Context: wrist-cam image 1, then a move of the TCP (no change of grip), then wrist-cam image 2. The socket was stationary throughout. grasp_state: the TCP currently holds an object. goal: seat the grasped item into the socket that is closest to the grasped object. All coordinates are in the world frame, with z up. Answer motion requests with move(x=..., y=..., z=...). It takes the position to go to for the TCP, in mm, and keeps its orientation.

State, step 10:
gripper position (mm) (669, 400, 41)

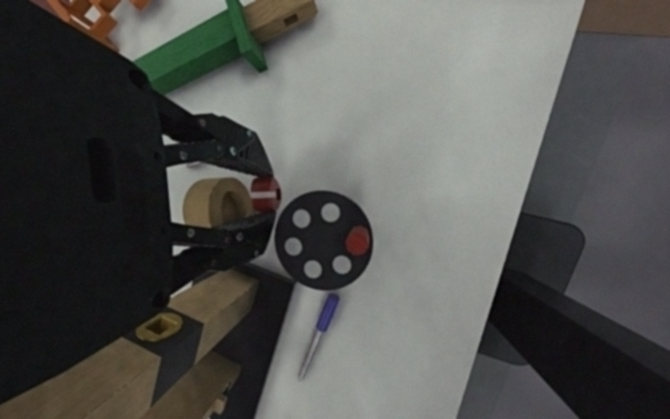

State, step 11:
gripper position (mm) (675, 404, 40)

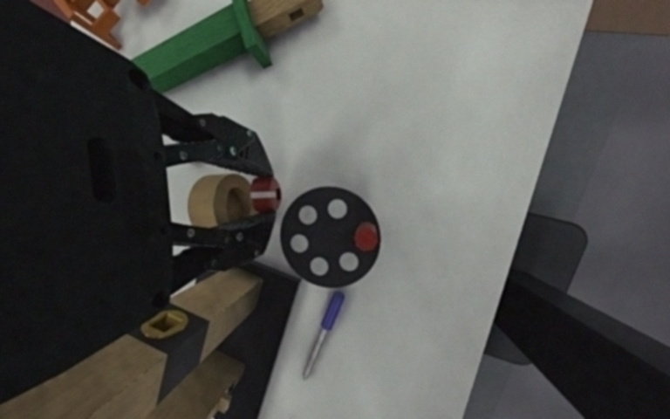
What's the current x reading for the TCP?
675 mm
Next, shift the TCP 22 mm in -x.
move(x=653, y=404, z=40)
